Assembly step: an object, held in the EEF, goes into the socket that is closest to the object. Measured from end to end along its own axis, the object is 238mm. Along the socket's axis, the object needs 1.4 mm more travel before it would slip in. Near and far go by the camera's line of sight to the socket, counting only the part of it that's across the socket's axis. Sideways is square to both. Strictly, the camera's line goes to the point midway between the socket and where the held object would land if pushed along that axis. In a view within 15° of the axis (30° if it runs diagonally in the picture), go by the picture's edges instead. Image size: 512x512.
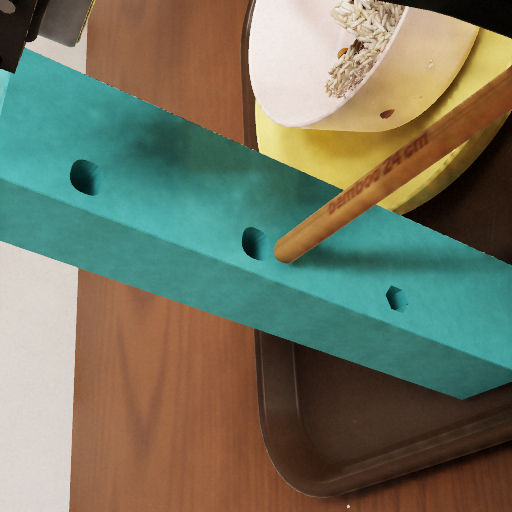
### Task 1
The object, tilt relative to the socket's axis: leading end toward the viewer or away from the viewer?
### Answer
Away
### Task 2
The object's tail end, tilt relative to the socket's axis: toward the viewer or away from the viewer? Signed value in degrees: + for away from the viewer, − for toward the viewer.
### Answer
-3
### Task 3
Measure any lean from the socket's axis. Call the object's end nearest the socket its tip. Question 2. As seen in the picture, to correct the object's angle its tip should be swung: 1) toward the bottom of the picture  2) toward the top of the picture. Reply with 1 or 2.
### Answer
2
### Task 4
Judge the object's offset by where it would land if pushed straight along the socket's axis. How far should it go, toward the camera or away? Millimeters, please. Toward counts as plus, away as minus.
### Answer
+5.3 mm
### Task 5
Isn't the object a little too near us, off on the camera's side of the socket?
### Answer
No
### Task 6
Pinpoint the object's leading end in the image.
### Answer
x=282, y=253
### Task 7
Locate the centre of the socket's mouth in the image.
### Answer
x=255, y=243
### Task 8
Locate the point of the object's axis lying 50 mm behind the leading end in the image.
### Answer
x=386, y=178
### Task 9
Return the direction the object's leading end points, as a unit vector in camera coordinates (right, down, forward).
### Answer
[-0.51, 0.38, 0.77]
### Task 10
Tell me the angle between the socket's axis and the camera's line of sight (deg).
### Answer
42 degrees
